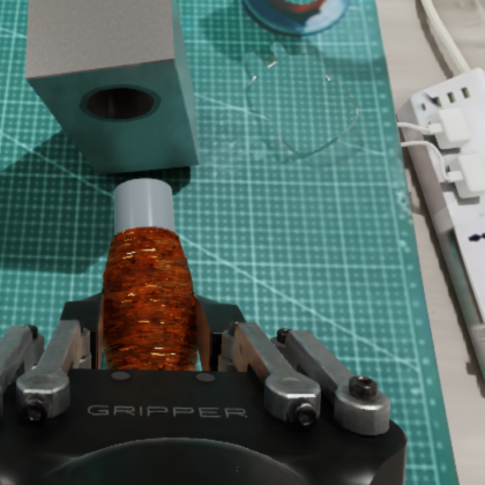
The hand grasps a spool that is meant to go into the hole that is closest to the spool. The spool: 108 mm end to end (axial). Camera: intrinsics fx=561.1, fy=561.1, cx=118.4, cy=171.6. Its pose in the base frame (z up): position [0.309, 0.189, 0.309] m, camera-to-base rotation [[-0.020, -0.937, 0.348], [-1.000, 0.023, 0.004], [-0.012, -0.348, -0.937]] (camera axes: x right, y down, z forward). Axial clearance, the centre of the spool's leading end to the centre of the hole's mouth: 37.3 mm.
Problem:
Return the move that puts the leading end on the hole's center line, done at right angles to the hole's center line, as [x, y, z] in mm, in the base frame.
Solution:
[0.0, 8.8, 9.4]
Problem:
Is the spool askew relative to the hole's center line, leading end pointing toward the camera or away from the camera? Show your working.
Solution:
If it were straight, the spool would be seen about 72° from end-on
It's seen about 63° from end-on
Its tail end leans 72 - 63 = 9° toward the camera, so its leading end points away from the camera
So: away
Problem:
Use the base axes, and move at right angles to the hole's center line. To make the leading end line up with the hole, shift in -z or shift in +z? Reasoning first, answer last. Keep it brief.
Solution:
Move right ≈ -8.6 mm, along [0.00, -1.00, 0.02]
Move away from the camera ≈ -9.6 mm, along [0.00, -0.02, -1.00]
z: -8.6 × 0.02 + -9.6 × -1.0 = 9.4 mm
So: +z
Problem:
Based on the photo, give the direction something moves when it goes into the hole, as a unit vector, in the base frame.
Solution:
[1.00, 0.00, 0.00]
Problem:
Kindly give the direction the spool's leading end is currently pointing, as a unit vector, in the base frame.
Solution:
[0.99, 0.00, -0.15]
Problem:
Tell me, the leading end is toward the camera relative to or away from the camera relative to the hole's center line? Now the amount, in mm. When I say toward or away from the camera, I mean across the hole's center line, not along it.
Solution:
away, 9.6 mm
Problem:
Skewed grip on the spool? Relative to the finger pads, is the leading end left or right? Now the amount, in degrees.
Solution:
left, 2°
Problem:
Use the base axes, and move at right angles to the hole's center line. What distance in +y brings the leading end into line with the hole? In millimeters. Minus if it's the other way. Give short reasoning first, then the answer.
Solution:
Move right ≈ -8.6 mm, along [0.00, -1.00, 0.02]
Move away from the camera ≈ -9.6 mm, along [0.00, -0.02, -1.00]
y: -8.6 × -1.0 + -9.6 × -0.02 = 8.8 mm
So: +8.8
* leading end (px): (142, 192)
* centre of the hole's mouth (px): (120, 104)
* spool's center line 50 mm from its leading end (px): (148, 308)
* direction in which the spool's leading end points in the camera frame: [-0.02, -0.87, 0.48]
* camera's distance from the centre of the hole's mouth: 24.6 cm
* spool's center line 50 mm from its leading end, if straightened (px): (147, 311)
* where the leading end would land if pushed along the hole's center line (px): (139, 113)
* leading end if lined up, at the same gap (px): (122, 185)
